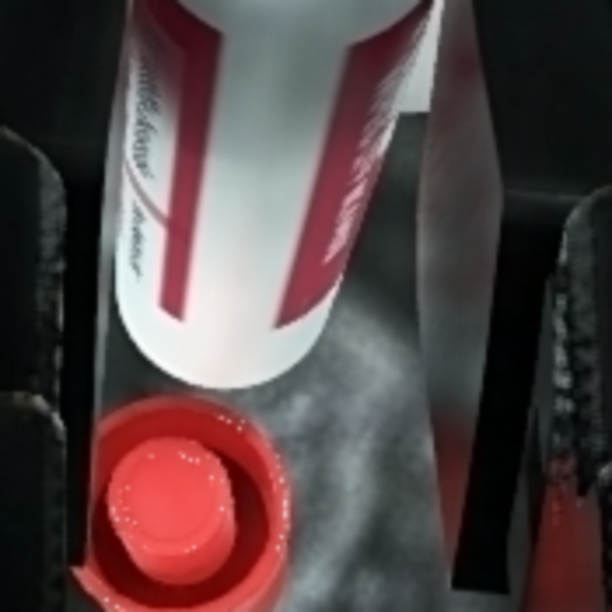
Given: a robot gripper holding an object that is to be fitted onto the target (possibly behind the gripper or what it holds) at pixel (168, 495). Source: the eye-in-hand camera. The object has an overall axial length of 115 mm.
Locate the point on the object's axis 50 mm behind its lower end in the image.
[261, 85]
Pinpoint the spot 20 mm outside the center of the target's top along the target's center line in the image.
[149, 438]
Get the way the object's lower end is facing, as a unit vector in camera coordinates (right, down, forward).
[-0.04, 0.28, 0.96]
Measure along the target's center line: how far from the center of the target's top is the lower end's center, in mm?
Can't tell exactly when looking along the axis: roughly 1 to 25 mm. A side view would help.
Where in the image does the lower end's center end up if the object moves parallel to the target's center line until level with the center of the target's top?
[226, 299]
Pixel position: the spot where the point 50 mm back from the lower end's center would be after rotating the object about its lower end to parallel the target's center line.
[181, 63]
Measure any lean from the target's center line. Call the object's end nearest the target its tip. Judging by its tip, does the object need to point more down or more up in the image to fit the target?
down
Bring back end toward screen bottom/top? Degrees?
Toward screen top, 2°
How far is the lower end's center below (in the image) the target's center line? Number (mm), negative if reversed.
-16
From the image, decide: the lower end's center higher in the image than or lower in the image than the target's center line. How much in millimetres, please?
higher, 16 mm
